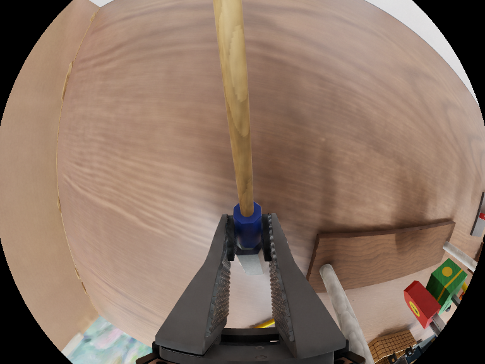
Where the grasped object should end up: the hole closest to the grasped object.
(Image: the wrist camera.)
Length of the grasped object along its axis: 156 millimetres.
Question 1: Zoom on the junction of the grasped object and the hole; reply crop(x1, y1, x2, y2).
crop(210, 180, 310, 280)
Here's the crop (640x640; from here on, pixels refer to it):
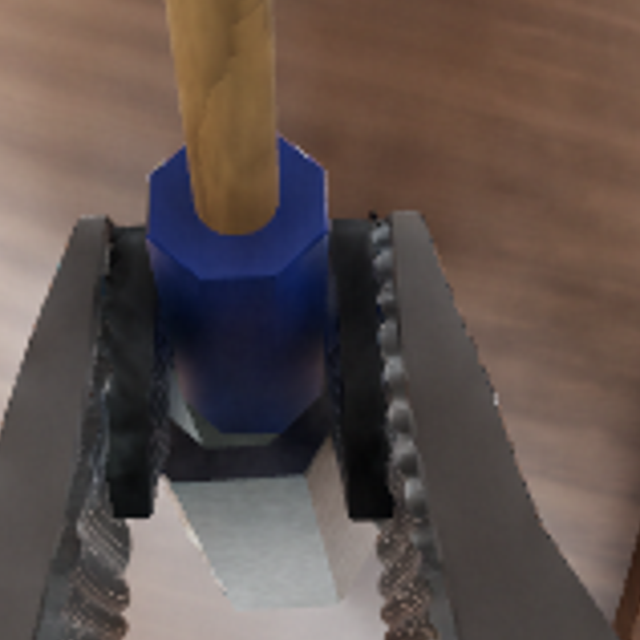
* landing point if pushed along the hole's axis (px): (255, 383)
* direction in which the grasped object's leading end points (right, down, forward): [0.07, 0.67, 0.74]
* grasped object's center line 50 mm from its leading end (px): (227, 94)
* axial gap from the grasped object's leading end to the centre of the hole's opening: 2.3 mm
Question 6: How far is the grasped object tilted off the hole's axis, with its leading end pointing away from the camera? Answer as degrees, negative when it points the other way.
9
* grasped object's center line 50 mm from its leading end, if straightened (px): (152, 38)
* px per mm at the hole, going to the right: 8.9
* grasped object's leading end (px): (251, 373)
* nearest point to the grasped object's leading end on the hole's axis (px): (234, 371)
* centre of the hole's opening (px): (237, 382)
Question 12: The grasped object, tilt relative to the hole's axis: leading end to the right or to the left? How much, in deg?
left, 5°
